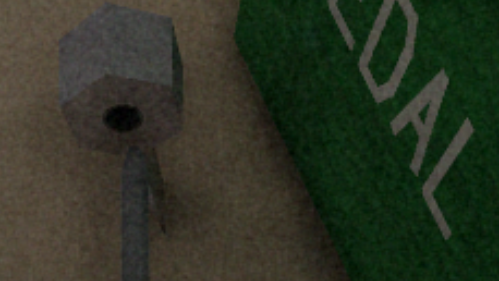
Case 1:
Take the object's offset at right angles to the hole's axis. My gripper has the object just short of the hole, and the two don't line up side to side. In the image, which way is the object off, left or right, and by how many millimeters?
Right, 2.4 mm

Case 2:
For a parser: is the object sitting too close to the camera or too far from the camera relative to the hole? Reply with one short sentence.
It is too far from the camera.

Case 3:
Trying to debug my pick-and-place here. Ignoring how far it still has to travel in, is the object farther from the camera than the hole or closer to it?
Farther

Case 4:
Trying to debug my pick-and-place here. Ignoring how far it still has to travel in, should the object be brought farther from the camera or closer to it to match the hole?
Closer
